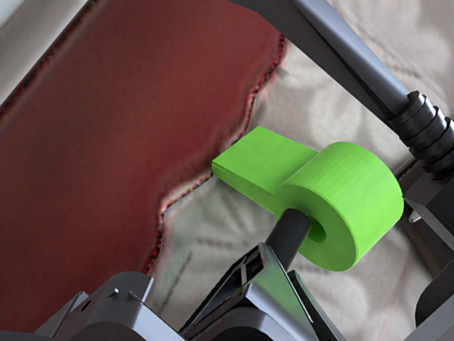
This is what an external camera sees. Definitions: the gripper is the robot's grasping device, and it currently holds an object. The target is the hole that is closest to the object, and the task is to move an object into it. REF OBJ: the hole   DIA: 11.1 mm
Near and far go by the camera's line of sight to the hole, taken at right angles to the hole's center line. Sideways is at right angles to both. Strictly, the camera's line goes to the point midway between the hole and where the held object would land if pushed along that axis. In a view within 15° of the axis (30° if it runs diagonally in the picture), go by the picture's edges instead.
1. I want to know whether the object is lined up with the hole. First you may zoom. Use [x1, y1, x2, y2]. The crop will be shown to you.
[250, 170, 360, 280]
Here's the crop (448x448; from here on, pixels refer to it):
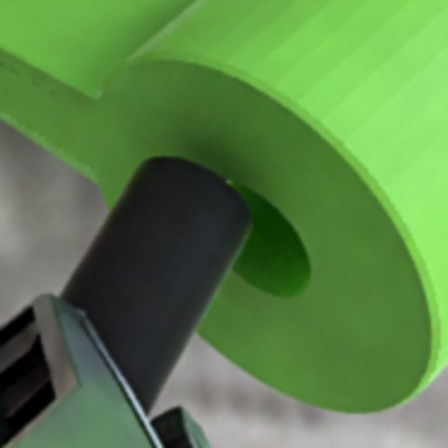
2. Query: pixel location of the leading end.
[192, 201]
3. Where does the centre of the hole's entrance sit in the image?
[254, 239]
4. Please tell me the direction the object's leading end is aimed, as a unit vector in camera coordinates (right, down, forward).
[0.47, -0.68, 0.56]
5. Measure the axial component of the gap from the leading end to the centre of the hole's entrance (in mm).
2.8 mm
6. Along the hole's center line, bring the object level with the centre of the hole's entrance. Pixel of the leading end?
[214, 181]
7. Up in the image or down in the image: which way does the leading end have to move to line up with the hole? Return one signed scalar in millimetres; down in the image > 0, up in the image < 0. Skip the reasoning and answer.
5.4
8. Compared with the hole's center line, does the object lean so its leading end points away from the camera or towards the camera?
Away
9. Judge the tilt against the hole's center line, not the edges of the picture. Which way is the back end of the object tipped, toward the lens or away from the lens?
Toward the lens
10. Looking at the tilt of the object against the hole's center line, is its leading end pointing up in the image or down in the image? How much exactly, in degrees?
Up, 15°
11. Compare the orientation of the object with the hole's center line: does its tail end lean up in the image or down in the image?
Down
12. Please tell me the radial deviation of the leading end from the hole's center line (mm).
5.6 mm
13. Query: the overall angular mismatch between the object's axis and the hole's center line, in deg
15°
